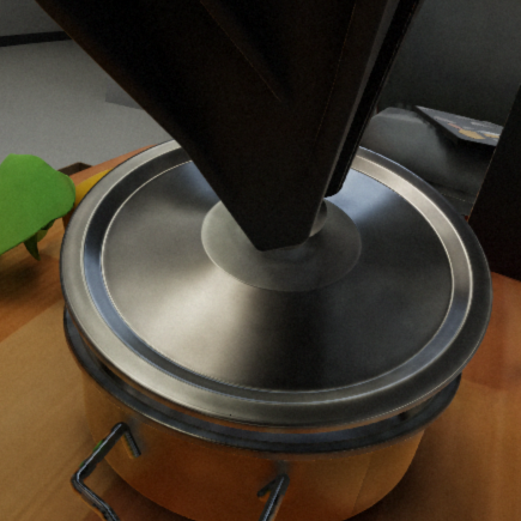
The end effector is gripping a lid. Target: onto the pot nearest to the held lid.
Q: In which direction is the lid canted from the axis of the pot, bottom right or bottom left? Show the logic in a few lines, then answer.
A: Bottom at (280, 247)
10 mm back along its center line: (285, 212)
If it were straight, that would be at (288, 206)
The difference has a component of 1.7 px left
At about 4.54 px/mm, that's 1.7 / 4.54 = 0.4 mm
Its tail end leans asin(0.4 / 10) = 2° that way, so its bottom points right
So: Right

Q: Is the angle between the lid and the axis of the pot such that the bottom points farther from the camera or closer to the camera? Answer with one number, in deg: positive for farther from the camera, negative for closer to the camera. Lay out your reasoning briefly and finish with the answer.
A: If it were straight, the lid would be seen about 66° from end-on
It's seen about 49° from end-on
Its tail end leans 66 - 49 = 17° closer to the camera, so its bottom points farther from the camera
So: 17
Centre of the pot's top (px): (268, 309)
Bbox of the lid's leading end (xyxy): [60, 136, 489, 437]
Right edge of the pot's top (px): (460, 343)
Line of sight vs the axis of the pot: 60 degrees
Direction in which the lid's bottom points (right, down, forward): [-0.21, 0.67, 0.71]
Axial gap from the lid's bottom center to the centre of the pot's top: 17.6 mm
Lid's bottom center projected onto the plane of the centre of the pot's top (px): (268, 313)
